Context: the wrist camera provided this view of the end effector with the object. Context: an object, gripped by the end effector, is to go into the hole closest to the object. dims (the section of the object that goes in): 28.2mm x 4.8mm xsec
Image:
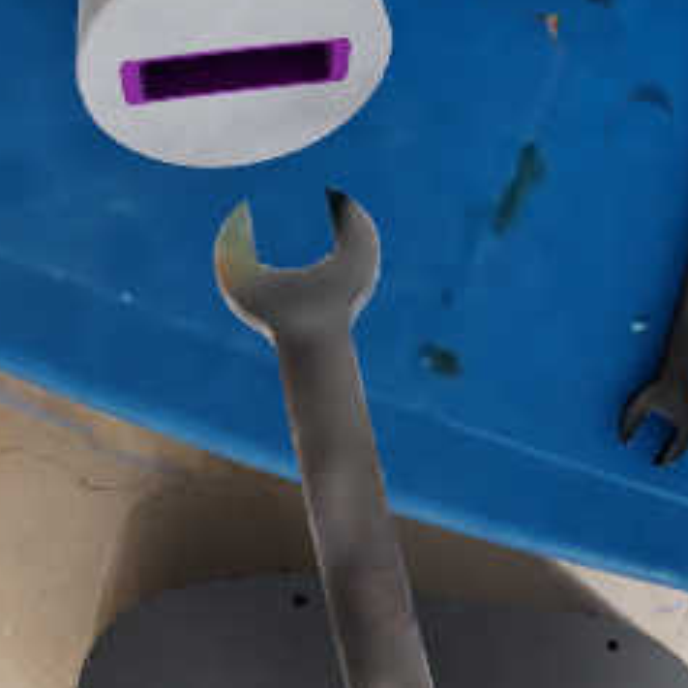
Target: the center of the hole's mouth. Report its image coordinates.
(236, 70)
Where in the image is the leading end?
(286, 198)
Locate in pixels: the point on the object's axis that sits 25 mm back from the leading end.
(310, 325)
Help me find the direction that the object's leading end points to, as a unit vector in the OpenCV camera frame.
[-0.23, -0.88, 0.43]
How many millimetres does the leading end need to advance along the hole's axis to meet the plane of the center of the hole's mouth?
13 mm
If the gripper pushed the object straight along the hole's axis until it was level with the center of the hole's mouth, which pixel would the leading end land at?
(275, 141)
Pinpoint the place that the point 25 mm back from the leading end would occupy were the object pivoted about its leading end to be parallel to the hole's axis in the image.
(312, 323)
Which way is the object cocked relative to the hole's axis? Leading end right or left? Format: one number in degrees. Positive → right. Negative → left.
1
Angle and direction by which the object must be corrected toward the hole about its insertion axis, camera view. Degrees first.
6° clockwise
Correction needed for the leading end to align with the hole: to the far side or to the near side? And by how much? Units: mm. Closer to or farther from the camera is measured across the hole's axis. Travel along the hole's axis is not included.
20 mm to the near side
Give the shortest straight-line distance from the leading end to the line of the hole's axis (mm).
21
